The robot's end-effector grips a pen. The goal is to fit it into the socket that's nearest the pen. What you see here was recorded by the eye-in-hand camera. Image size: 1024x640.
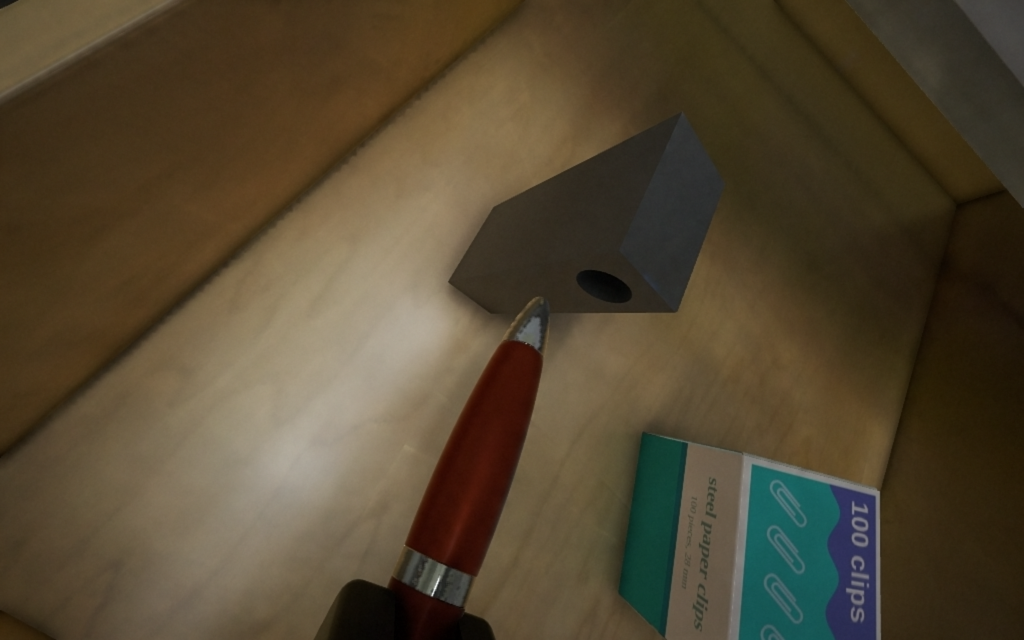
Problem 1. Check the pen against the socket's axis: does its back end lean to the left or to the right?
Right
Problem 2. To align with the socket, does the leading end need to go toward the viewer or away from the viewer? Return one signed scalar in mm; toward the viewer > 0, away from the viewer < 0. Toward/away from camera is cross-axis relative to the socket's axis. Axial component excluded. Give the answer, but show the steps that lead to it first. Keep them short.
Leading end at (541, 301), socket at (603, 287)
Gap along the axis ≈ 14.3 mm
Pushed straight in, it lands at (566, 252)
Its miss has a component of 16.2 px toward the viewer
Scale that way ≈ 1.93 px/mm
Offset = 16.2 / 1.93 = 8.4 mm
=> -8.4
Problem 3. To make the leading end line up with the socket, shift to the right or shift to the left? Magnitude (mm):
Right, 12.2 mm
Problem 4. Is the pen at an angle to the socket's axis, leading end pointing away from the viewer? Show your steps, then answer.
If it were straight, the pen would be seen about 69° from end-on
It's seen about 51° from end-on
Its back end leans 69 - 51 = 18° toward the viewer, so its leading end points away from the viewer
=> Yes
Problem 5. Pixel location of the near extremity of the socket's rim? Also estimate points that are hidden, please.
(611, 274)
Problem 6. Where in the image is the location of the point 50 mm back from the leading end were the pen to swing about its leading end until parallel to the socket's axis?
(431, 517)
